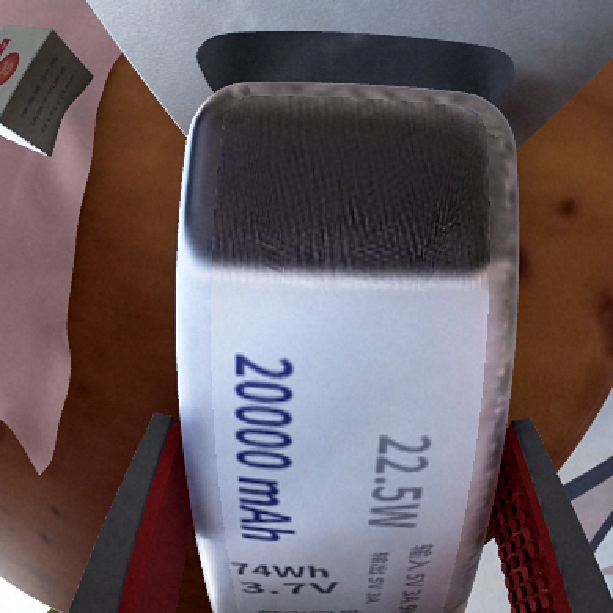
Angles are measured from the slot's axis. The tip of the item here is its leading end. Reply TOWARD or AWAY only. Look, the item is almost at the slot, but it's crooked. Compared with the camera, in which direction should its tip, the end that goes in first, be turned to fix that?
AWAY
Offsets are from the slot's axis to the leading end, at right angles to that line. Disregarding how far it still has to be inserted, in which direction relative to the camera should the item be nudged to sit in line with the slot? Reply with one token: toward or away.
toward
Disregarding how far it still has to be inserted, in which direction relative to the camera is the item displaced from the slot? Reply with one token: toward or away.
away
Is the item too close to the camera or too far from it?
Too far
